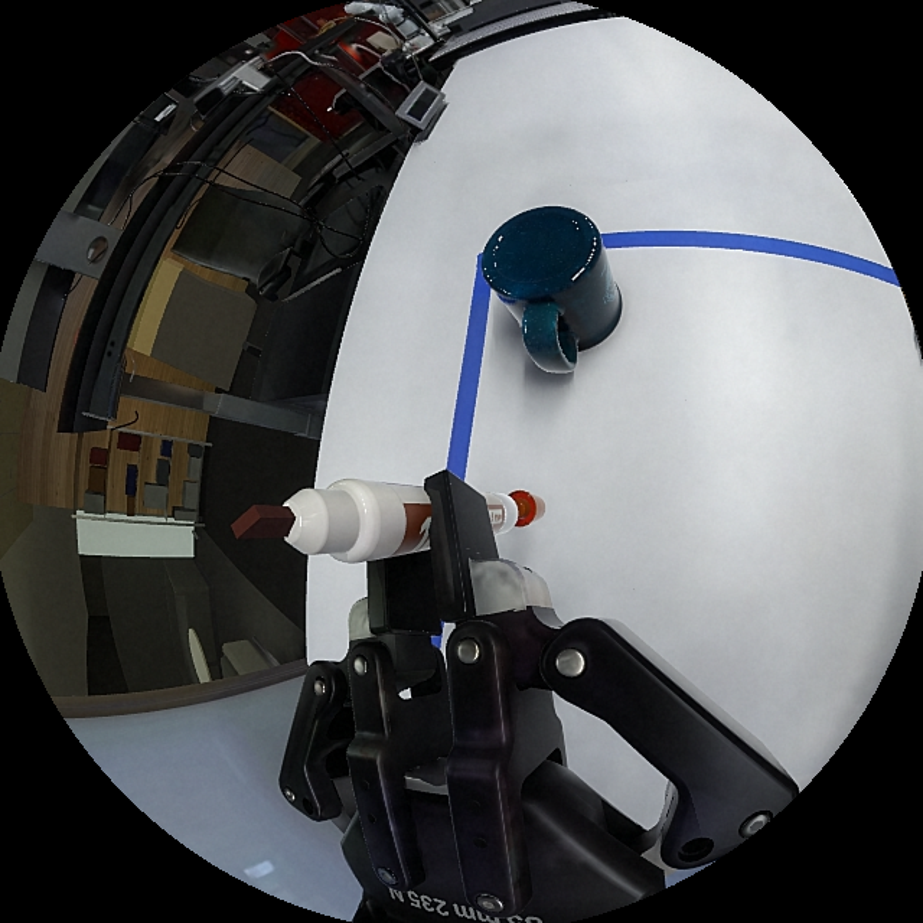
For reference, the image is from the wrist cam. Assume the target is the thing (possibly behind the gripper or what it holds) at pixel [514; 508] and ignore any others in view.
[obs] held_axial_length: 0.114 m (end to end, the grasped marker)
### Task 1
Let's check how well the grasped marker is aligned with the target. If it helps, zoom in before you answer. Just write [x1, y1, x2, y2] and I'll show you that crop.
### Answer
[440, 460, 590, 610]
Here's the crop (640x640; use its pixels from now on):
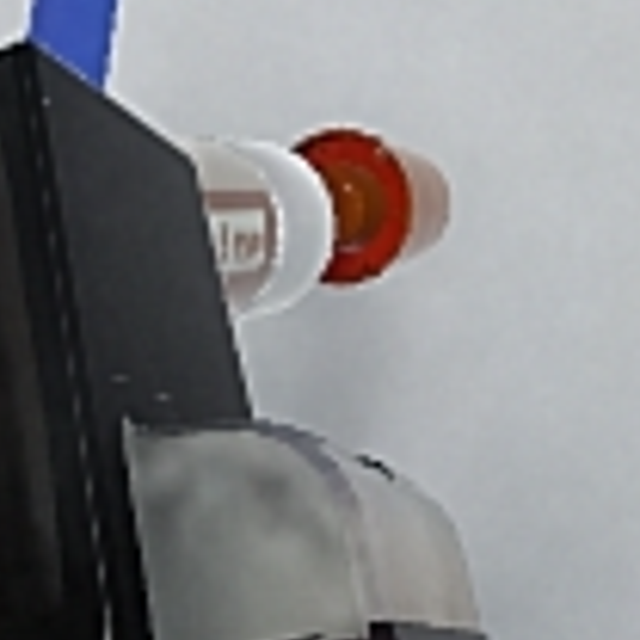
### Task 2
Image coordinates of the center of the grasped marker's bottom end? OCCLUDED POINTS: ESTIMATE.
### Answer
(251, 227)
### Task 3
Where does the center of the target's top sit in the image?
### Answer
(319, 208)
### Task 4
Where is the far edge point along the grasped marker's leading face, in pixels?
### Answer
(171, 231)
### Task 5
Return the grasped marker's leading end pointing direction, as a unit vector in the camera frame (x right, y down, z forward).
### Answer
[0.44, 0.12, 0.89]
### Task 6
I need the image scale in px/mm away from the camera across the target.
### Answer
8.0
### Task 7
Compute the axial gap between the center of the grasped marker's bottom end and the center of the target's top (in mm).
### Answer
18.5 mm
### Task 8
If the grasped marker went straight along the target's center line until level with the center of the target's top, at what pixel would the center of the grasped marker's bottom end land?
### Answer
(320, 223)
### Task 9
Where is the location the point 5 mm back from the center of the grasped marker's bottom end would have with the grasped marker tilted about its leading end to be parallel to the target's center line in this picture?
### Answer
(230, 229)
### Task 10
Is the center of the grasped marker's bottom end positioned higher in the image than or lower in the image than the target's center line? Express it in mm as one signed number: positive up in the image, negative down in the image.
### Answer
-1.8
